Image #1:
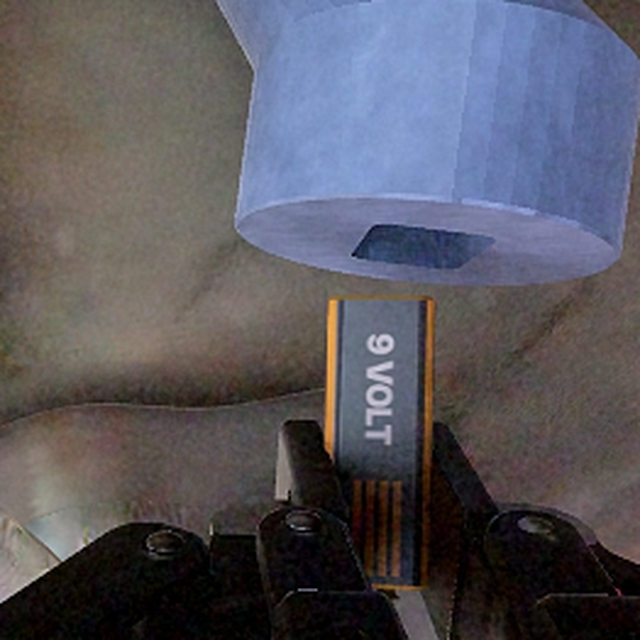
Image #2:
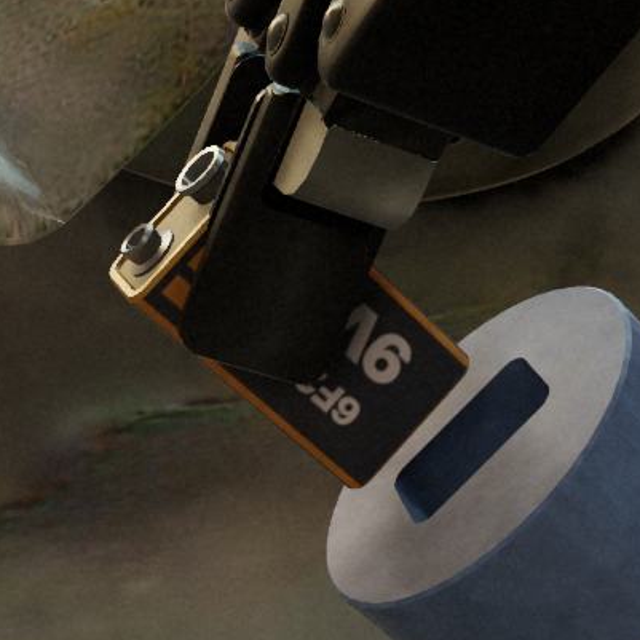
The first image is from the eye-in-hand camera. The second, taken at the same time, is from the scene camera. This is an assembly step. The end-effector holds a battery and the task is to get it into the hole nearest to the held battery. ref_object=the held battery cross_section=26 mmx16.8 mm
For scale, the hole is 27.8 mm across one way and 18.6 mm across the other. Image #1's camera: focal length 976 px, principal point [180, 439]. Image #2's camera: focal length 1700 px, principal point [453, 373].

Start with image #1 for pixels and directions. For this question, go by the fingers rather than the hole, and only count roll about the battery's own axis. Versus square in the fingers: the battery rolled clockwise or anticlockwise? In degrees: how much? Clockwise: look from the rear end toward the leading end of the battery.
anticlockwise, 8°

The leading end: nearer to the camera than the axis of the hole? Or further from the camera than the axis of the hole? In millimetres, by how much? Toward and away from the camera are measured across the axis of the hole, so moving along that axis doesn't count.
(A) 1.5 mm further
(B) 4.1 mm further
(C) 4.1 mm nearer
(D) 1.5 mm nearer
B

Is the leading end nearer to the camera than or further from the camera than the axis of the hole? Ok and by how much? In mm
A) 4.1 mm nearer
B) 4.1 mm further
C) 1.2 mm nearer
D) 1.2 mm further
B

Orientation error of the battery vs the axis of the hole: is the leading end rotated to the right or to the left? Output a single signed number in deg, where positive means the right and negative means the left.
-6

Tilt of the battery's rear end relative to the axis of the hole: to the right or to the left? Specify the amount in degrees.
right, 6°

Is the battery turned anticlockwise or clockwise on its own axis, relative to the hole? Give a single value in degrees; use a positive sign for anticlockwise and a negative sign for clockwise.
7

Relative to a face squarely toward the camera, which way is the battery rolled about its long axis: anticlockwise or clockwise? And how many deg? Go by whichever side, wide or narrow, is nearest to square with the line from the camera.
clockwise, 3°

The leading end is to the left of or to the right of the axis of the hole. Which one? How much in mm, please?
left, 5.3 mm

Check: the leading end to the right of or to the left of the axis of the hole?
left
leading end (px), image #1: [377, 307]
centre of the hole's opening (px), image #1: [418, 248]
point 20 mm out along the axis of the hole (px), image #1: [402, 371]
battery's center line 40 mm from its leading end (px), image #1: [372, 548]
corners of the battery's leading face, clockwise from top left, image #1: [326, 294], [438, 294], [422, 318], [326, 317]
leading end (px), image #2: [396, 411]
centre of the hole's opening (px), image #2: [469, 438]
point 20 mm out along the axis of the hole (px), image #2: [377, 352]
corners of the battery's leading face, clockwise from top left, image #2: [433, 330], [478, 363], [357, 497], [319, 457]
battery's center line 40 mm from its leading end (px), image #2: [207, 240]
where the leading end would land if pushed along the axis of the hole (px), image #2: [439, 450]
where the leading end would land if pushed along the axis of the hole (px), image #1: [385, 251]

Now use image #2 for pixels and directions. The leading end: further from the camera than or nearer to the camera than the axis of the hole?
further

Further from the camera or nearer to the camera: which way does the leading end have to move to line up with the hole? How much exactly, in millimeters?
nearer, 5.0 mm
